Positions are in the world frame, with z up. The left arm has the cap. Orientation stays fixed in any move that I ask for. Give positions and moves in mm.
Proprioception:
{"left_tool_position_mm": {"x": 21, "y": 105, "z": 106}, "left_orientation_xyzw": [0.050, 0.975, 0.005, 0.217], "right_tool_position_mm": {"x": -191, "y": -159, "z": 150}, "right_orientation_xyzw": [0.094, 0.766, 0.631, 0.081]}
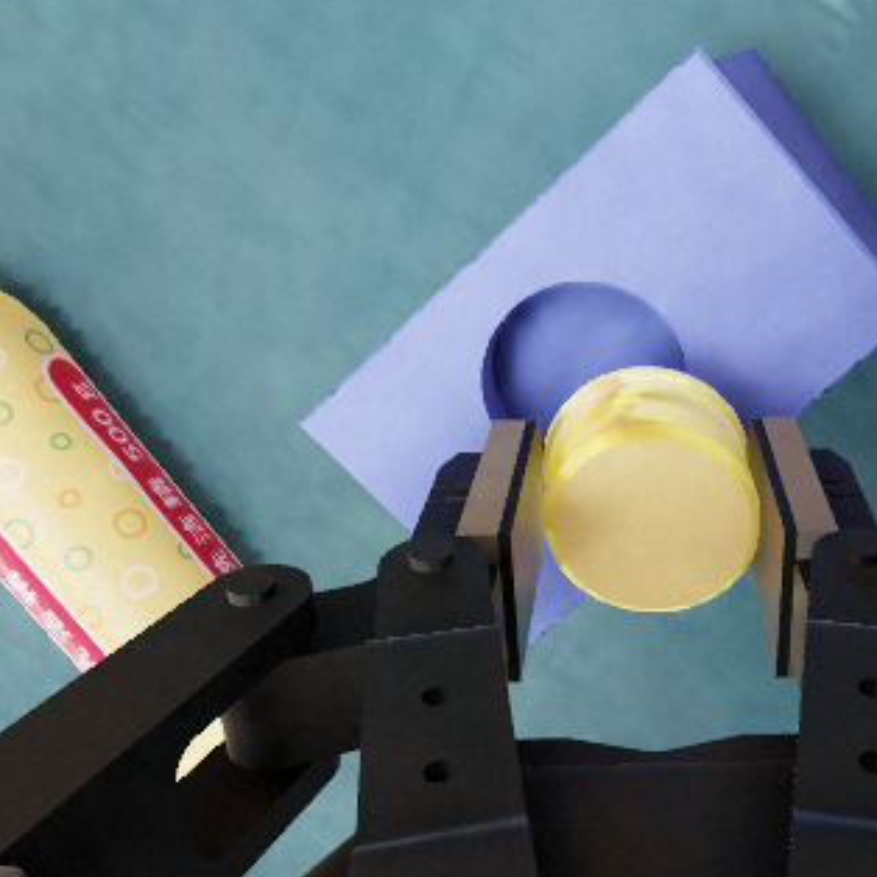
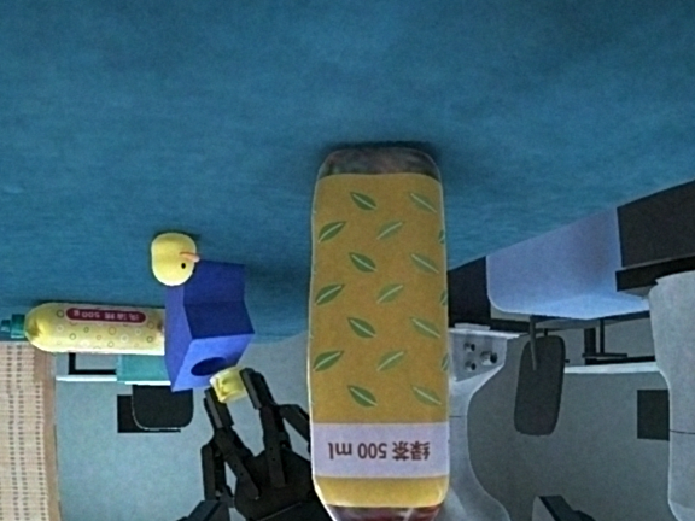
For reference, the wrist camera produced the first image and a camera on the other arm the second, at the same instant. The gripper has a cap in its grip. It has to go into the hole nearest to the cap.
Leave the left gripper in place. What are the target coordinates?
{"x": 21, "y": 105, "z": 106}
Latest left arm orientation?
[0.050, 0.975, 0.005, 0.217]
